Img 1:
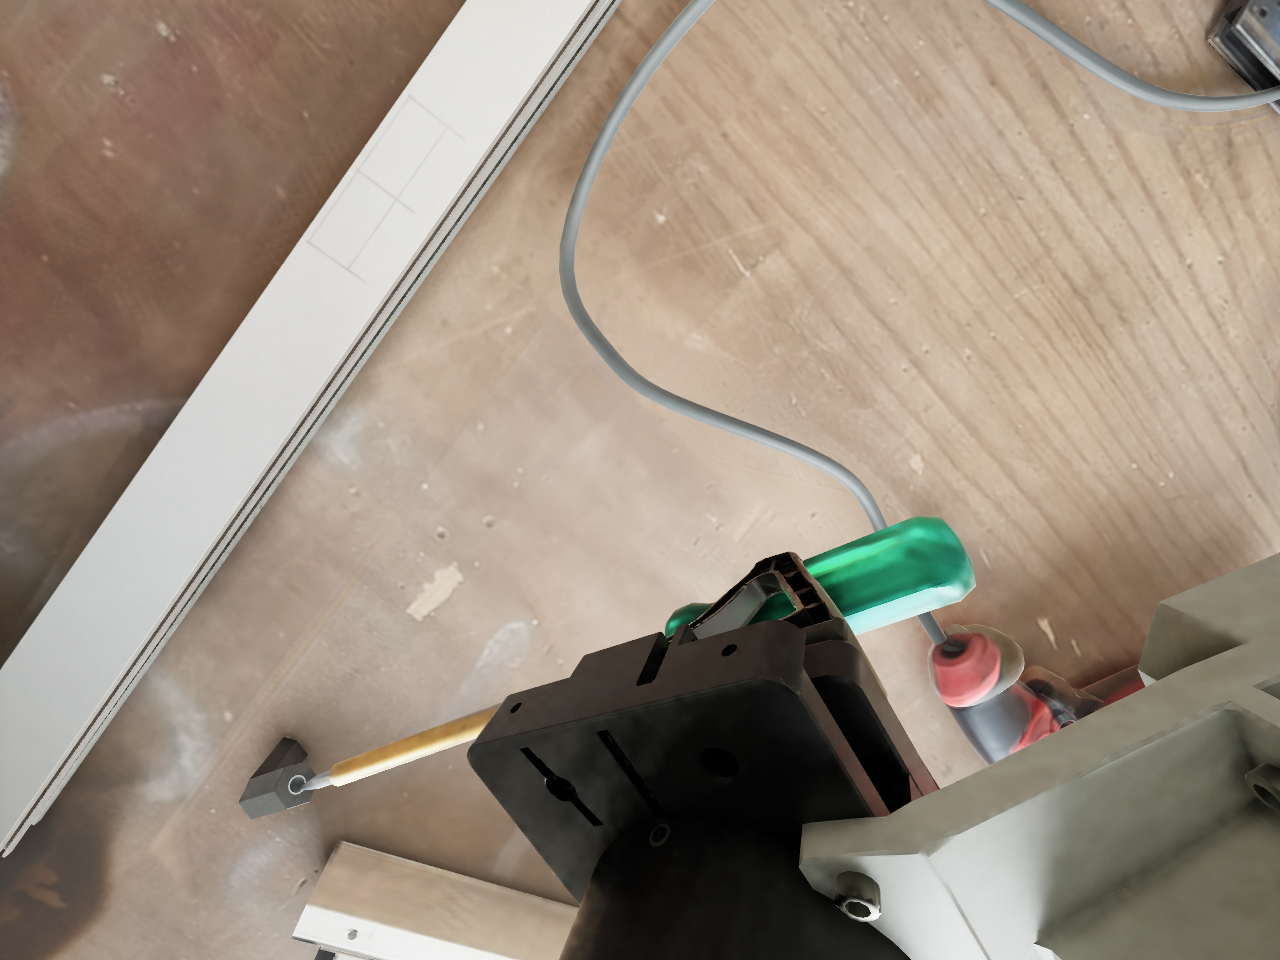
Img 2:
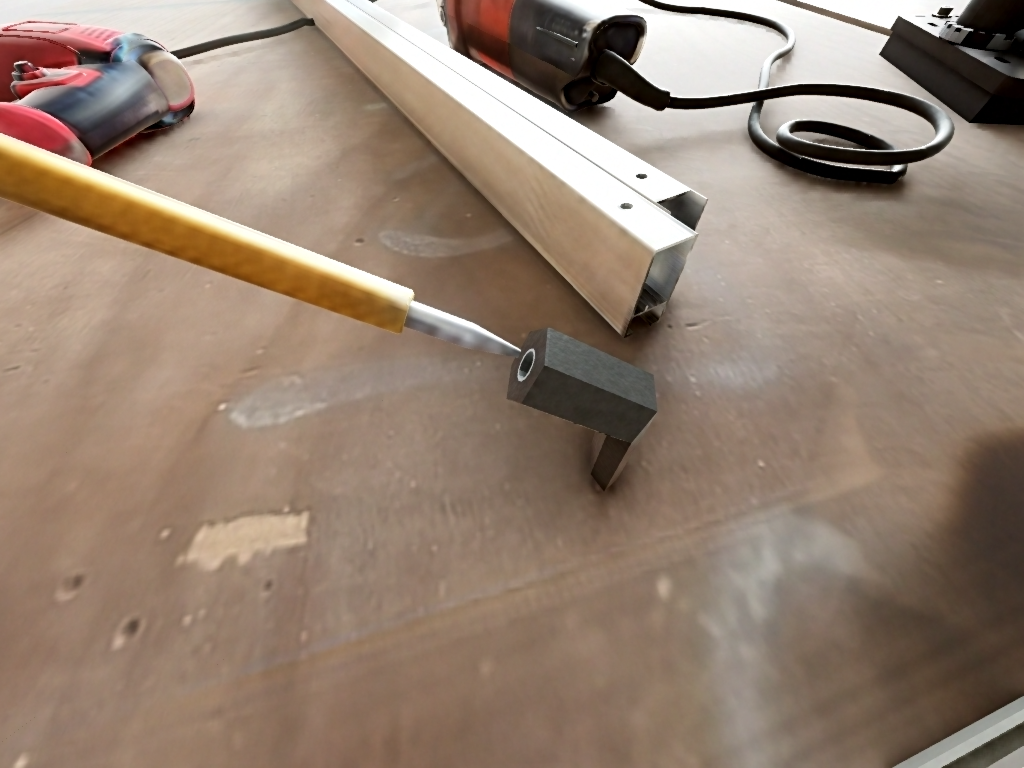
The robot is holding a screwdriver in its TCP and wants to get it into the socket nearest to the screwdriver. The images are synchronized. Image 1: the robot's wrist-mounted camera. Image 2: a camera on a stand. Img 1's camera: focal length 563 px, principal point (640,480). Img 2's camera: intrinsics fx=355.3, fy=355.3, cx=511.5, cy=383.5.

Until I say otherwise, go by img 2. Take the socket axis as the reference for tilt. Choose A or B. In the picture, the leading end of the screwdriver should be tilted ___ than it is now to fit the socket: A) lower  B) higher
A

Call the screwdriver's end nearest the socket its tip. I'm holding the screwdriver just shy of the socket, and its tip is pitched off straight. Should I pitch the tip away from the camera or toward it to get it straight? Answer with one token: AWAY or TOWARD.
AWAY

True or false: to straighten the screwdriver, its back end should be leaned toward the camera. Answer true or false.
true

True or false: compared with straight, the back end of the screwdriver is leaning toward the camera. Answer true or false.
false

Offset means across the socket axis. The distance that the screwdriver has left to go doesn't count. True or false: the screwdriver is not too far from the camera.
False

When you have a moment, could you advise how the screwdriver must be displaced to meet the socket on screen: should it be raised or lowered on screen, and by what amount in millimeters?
Lowered, 1.8 mm

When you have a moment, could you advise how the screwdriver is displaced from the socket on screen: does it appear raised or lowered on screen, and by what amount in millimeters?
Raised, 1.8 mm

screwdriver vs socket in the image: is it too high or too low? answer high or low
high
